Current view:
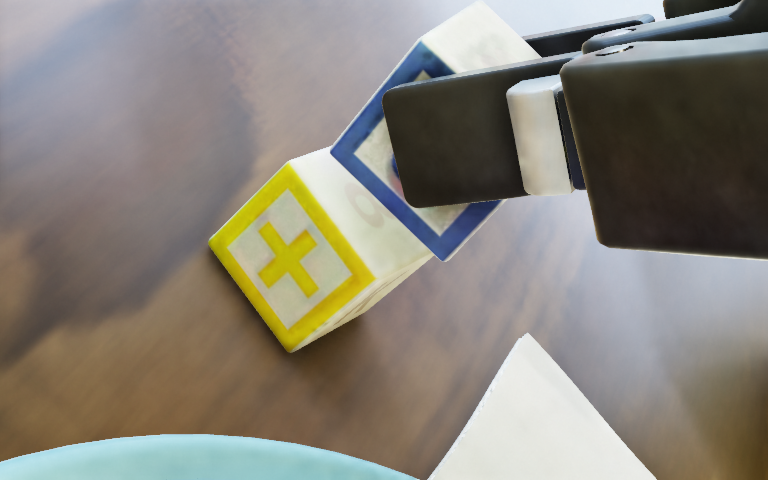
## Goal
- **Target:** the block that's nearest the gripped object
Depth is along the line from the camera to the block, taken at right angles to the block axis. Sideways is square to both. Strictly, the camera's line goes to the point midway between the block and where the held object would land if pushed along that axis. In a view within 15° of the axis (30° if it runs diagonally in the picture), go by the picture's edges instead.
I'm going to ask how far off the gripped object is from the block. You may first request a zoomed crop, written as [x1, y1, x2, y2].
[200, 30, 550, 380]
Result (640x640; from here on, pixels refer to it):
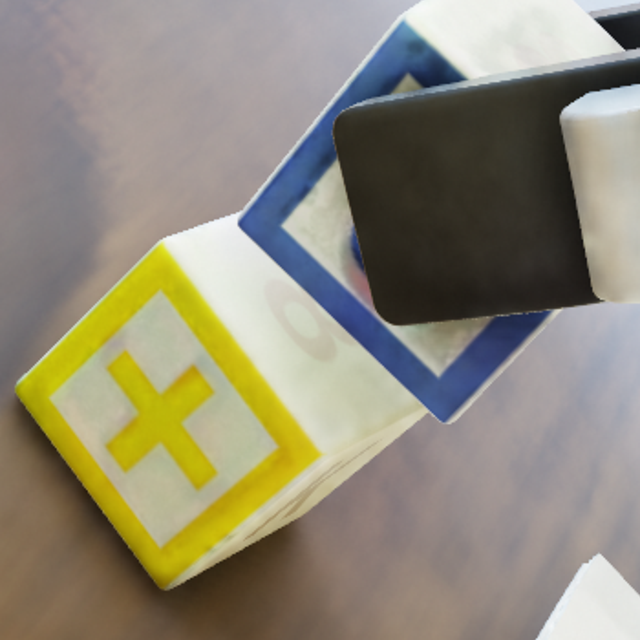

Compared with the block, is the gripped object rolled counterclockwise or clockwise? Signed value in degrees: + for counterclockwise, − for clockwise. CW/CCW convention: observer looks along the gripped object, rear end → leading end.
8

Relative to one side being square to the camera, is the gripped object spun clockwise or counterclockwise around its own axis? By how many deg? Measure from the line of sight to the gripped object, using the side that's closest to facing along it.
4° clockwise

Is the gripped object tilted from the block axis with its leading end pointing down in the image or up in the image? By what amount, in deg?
6° down
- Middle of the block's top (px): (318, 313)
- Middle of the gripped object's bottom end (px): (394, 277)
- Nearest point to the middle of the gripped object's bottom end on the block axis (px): (379, 258)
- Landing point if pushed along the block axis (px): (332, 331)
